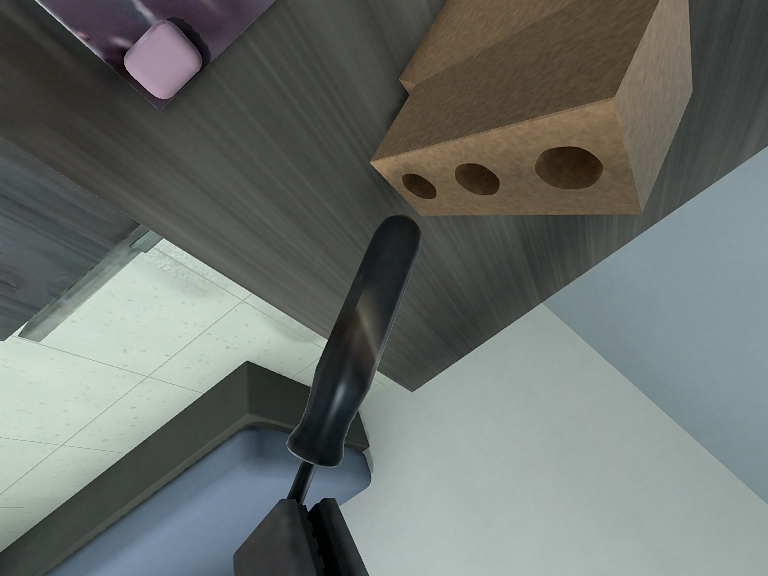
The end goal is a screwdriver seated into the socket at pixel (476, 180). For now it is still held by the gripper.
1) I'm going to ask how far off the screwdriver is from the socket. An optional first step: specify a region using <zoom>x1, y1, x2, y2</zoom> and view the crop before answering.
<zoom>210, 60, 610, 460</zoom>
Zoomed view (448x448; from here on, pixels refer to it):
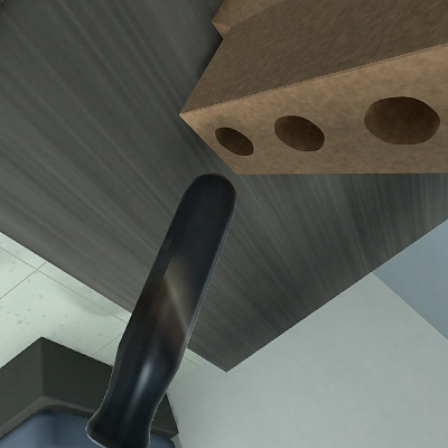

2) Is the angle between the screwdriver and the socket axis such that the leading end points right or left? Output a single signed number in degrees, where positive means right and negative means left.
-7

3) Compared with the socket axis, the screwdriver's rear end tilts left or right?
right

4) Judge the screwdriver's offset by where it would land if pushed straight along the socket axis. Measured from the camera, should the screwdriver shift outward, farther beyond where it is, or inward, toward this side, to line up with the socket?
Outward

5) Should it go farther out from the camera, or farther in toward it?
Farther out from the camera, 4 mm.

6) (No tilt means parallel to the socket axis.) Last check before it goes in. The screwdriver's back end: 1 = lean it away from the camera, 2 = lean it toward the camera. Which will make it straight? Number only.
1

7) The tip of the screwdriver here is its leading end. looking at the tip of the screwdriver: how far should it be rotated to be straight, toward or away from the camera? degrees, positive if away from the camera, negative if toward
-9°

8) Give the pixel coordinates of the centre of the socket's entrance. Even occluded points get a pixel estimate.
(298, 134)

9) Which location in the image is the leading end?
(219, 178)

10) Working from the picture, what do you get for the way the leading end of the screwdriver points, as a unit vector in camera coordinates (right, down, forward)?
[0.35, -0.89, 0.30]

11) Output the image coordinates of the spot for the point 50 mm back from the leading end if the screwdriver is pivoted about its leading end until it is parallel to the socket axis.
(149, 304)

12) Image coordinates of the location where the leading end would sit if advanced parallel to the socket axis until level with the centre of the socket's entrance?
(259, 106)
